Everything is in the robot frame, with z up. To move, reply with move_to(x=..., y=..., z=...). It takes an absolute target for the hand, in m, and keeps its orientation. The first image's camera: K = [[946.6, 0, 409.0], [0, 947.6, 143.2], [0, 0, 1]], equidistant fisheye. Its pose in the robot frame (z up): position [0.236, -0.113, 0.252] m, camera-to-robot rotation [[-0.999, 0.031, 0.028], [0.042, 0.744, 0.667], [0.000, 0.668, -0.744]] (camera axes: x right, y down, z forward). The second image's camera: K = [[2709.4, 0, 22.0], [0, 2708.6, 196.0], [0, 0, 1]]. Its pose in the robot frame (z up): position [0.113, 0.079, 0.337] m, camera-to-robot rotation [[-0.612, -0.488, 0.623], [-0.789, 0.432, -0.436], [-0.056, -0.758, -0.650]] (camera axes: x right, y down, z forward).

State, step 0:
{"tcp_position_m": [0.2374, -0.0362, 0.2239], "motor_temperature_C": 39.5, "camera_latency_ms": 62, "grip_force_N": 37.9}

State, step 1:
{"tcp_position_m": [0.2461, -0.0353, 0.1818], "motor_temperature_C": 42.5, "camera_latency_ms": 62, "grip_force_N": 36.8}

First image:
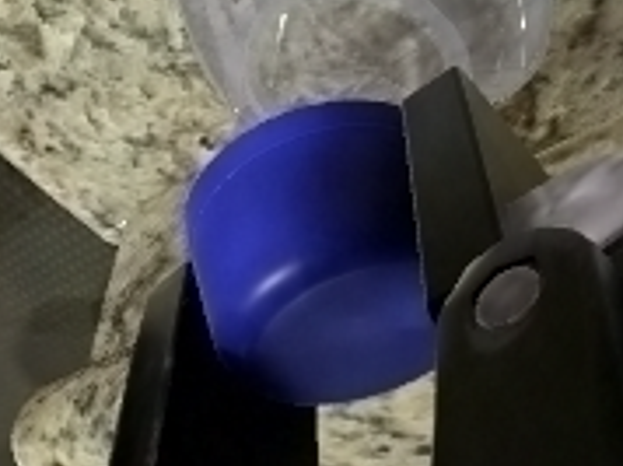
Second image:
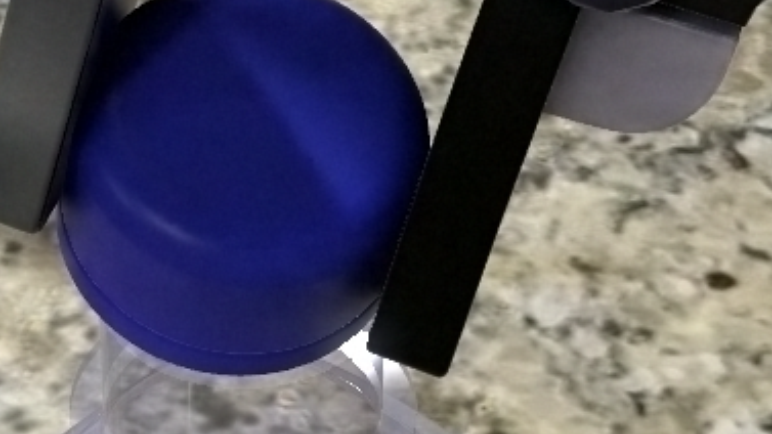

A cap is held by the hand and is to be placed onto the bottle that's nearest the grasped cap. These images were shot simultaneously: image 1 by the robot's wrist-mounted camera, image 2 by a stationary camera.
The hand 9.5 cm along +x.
move_to(x=0.3411, y=-0.0353, z=0.1818)
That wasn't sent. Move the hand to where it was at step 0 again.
move_to(x=0.2374, y=-0.0362, z=0.2239)
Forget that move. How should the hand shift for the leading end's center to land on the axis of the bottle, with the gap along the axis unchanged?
move_to(x=0.2446, y=-0.0354, z=0.1818)
